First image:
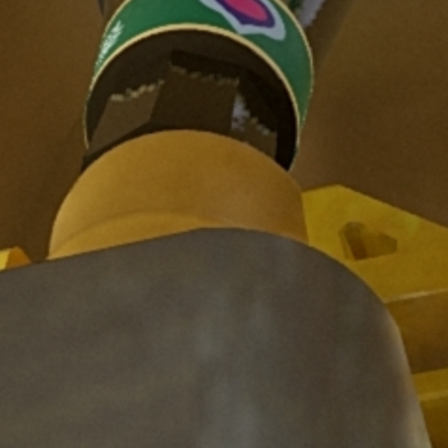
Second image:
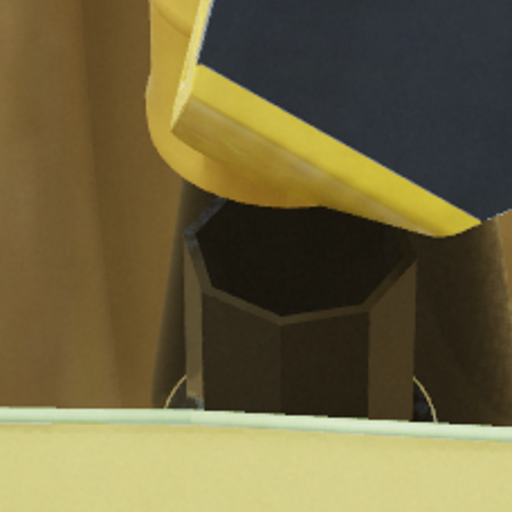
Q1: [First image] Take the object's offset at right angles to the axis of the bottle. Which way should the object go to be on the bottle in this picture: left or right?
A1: left
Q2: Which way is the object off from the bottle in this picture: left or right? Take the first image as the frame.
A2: right
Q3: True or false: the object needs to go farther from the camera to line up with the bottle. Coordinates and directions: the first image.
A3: True
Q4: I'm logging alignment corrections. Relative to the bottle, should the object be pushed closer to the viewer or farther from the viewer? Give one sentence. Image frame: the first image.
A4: It should be pushed farther from the viewer.
